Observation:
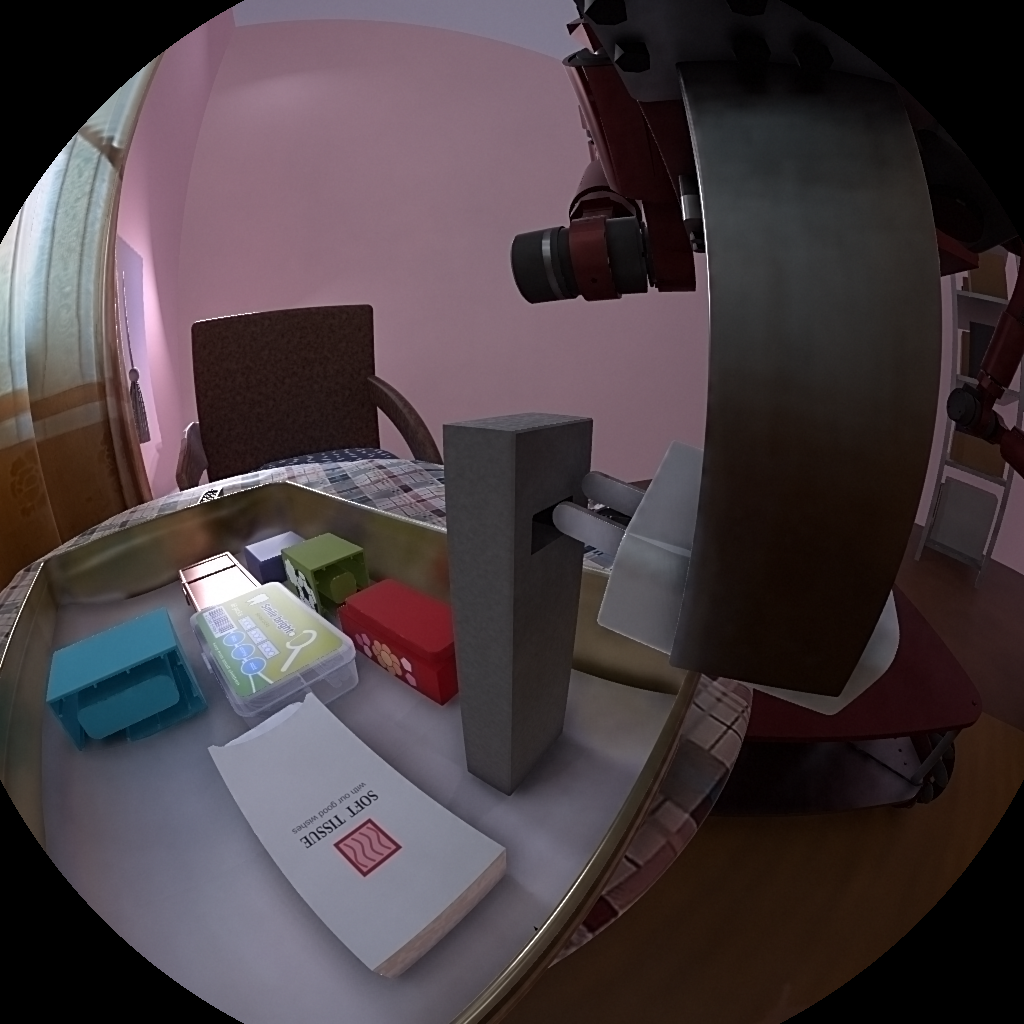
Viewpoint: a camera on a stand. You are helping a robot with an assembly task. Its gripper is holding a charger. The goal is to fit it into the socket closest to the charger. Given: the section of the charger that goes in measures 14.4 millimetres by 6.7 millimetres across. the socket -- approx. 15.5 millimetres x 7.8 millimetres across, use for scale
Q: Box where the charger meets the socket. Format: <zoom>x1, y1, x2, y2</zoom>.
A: <zoom>450, 410, 720, 680</zoom>
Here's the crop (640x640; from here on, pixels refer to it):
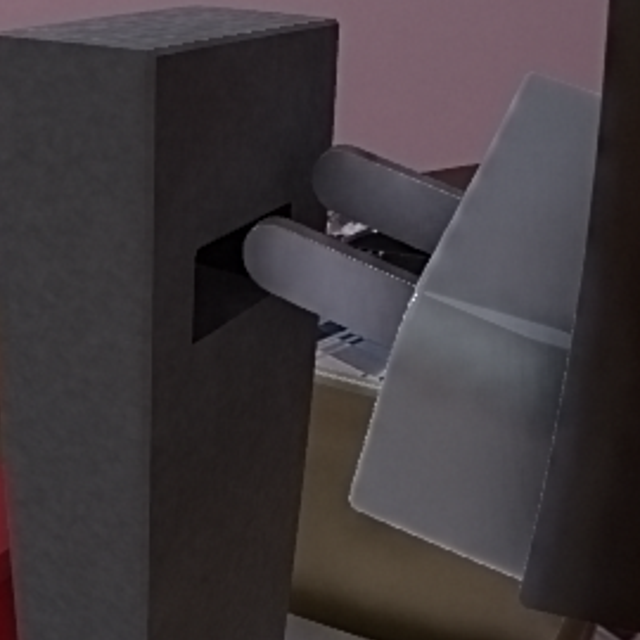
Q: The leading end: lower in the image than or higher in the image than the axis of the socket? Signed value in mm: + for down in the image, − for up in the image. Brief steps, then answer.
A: Leading end at [280, 203], socket at [245, 268]
Gap along the axis ≈ 2.0 mm
Pushed straight in, it lands at [258, 198]
Its miss has a component of 71.2 px up in the image
Scale that way ≈ 12.26 px/mm
Offset = 71.2 / 12.26 = 5.8 mm
=> -5.8
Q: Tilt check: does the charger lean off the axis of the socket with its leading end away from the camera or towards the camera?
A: Towards
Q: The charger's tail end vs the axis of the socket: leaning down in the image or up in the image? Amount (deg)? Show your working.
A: Leading end at [280, 203]
20 mm back along its center line: [515, 291]
If it were straight, that would be at [521, 255]
The difference has a component of 34.8 px down in the image
At about 13.57 px/mm, that's 34.8 / 13.57 = 2.6 mm
Its tail end leans asin(2.6 / 20) = 7° that way, so its leading end points up in the image
=> Down, 7°
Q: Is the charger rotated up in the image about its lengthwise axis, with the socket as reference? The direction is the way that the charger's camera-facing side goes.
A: No
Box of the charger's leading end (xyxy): [237, 136, 318, 276]
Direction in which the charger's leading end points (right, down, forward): [-0.85, -0.34, 0.39]
